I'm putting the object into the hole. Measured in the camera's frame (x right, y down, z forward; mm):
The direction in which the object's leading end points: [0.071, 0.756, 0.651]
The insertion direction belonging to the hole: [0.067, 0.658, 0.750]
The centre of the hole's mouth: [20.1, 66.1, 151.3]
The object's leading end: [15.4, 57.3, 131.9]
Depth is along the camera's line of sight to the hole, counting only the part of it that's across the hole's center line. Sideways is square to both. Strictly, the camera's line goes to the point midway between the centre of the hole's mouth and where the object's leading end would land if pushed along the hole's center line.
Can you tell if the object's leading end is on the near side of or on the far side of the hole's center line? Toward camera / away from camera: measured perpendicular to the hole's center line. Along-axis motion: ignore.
near side

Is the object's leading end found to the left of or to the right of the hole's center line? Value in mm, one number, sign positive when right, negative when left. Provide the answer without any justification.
-2.2

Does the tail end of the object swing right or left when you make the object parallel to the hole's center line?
right

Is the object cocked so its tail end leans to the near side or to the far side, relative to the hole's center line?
far side
